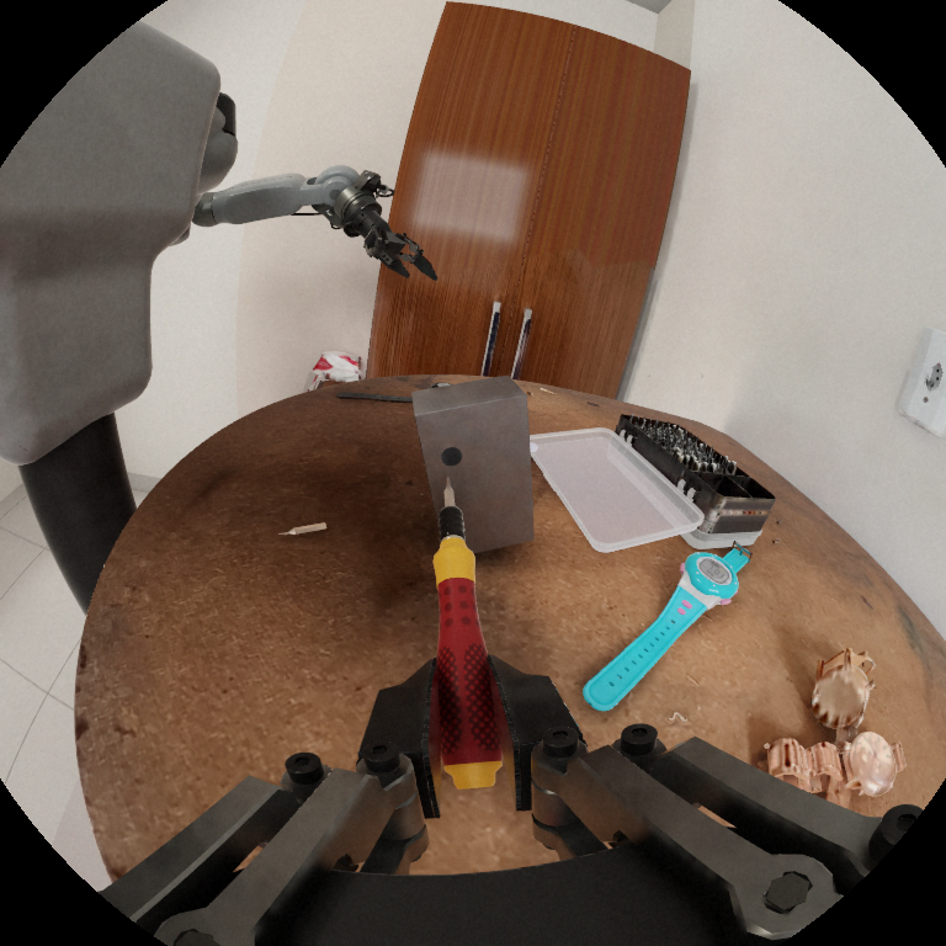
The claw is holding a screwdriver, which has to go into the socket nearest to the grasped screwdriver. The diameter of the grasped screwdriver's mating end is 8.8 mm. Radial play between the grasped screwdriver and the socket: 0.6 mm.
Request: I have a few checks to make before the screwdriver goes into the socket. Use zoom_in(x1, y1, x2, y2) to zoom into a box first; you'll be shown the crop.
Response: zoom_in(380, 390, 510, 520)
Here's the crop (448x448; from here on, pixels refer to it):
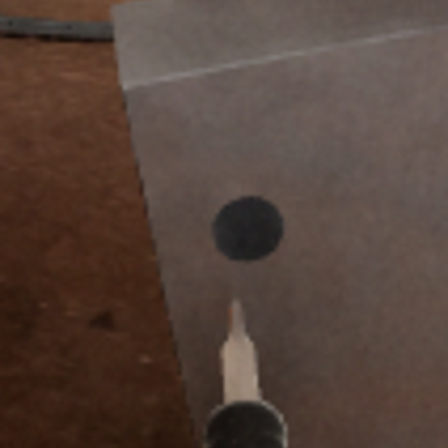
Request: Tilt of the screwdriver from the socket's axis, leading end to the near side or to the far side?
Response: Near side
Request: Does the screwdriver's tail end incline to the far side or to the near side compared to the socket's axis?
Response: Far side
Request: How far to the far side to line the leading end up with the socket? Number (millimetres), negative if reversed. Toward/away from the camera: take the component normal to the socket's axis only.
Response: -2.8
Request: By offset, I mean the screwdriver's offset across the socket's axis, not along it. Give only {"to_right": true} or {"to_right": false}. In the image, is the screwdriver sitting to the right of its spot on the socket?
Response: {"to_right": false}
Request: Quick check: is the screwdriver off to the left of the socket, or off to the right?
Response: It's off to the left.
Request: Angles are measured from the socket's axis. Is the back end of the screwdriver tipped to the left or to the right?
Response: left
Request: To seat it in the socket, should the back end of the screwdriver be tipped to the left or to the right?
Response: right
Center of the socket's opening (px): x=248, y=229
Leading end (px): x=235, y=300
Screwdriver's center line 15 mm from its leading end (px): x=241, y=388
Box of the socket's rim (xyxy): [212, 196, 284, 262]
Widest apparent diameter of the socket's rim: 73 px
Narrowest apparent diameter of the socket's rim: 64 px
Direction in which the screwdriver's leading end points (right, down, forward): [-0.10, -0.70, 0.70]
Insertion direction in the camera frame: [-0.18, -0.49, 0.85]
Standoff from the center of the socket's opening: 12.3 mm
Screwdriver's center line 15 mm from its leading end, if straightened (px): x=251, y=363
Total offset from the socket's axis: 5.0 mm
